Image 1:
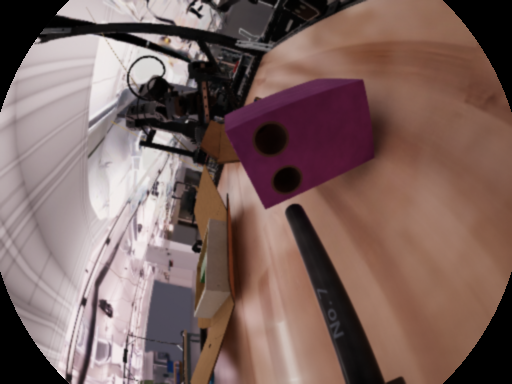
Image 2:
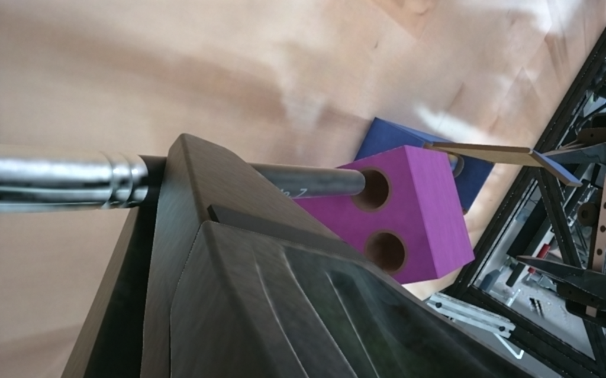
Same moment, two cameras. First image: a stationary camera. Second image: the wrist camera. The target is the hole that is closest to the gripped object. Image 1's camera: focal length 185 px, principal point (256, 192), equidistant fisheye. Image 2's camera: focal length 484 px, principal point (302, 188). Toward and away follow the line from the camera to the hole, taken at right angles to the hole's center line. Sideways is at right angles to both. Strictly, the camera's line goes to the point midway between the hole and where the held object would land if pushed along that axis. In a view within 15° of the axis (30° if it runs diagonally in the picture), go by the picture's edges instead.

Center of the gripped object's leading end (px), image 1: (292, 208)
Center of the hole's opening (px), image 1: (287, 180)
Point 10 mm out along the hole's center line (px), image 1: (294, 191)
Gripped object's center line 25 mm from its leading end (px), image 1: (316, 260)
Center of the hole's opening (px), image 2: (370, 189)
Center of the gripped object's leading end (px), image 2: (356, 182)
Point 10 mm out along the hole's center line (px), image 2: (356, 189)
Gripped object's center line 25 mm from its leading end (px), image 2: (314, 182)
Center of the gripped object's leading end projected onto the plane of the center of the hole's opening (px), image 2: (380, 182)
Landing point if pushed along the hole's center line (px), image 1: (280, 186)
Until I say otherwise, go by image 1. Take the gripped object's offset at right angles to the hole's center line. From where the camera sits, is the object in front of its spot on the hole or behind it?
behind
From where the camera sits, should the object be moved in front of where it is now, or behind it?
in front
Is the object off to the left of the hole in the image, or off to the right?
It's off to the left.
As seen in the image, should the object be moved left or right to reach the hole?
Right
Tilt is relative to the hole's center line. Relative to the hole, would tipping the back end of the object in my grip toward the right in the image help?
Yes
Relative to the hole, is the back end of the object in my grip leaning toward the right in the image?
No
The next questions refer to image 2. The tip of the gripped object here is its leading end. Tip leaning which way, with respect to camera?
Away from the camera.
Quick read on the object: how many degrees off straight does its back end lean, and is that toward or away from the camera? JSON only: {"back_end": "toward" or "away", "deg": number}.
{"back_end": "toward", "deg": 1.7}
